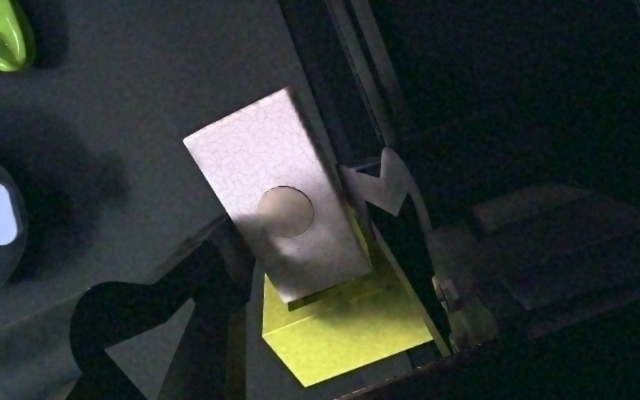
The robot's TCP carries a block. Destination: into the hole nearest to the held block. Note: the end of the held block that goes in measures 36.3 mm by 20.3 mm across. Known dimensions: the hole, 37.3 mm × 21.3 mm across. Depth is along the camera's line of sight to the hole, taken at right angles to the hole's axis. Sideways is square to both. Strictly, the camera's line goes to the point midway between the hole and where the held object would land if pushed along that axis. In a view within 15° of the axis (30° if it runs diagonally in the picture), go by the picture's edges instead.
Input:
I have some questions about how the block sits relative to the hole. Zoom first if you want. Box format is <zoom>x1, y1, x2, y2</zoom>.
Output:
<zoom>160, 80, 450, 370</zoom>
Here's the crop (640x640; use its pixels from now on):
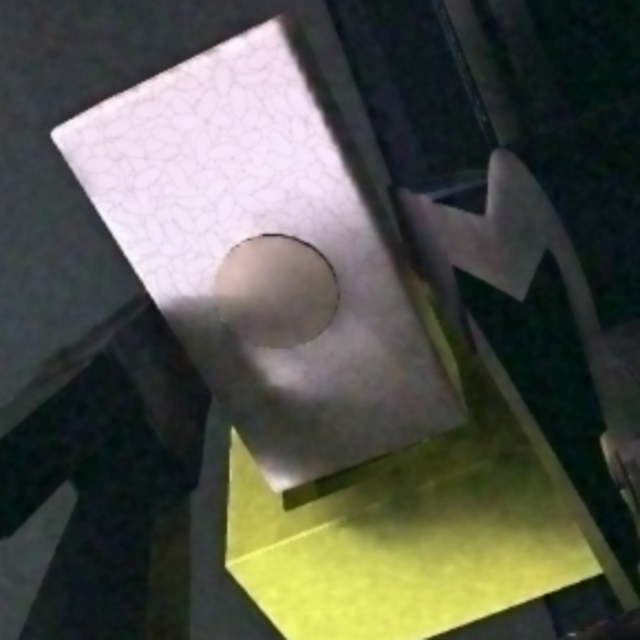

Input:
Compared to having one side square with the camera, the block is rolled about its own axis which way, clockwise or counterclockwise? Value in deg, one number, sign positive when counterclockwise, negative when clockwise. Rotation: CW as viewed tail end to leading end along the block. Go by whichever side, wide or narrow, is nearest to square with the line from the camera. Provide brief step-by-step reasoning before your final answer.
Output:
Across its leading end, its midline runs from [280, 459] to [463, 391]
Square to the camera, that would run from [281, 476] to [456, 377]
So it's rolled about 16° clockwise
Final answer: -16

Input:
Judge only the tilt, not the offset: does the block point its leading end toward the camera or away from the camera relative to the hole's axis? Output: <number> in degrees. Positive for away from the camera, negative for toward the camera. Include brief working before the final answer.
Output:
Leading end at [370, 426]
50 mm back along its center line: [239, 183]
If it were straight, that would be at [239, 199]
The difference has a component of 17.6 px away from the camera
At about 2.31 px/mm, that's 17.6 / 2.31 = 7.6 mm
Its tail end leans asin(7.6 / 50) = 9° that way, so its leading end points toward the camera
Final answer: -9

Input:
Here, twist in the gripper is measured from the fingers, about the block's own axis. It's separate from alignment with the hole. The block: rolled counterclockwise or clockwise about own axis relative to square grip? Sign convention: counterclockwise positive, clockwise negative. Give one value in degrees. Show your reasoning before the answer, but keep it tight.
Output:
Across its leading end, its midline runs from [280, 459] to [463, 391]
Square in the fingers, that would run from [279, 466] to [461, 385]
So it's rolled about 6° clockwise
Final answer: -6

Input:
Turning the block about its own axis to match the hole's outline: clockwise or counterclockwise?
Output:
counterclockwise

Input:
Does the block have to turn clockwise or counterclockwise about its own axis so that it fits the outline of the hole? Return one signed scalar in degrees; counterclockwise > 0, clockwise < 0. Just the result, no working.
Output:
4

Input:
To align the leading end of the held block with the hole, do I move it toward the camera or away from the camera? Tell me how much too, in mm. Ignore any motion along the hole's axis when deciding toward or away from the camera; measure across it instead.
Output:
away, 2.2 mm
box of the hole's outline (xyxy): [279, 358, 480, 513]
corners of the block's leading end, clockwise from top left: [286, 426], [457, 361], [471, 426], [274, 497]
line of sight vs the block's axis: 57 degrees
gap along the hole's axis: 3.3 mm
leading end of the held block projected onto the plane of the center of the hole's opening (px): [376, 438]
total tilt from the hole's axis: 9 degrees
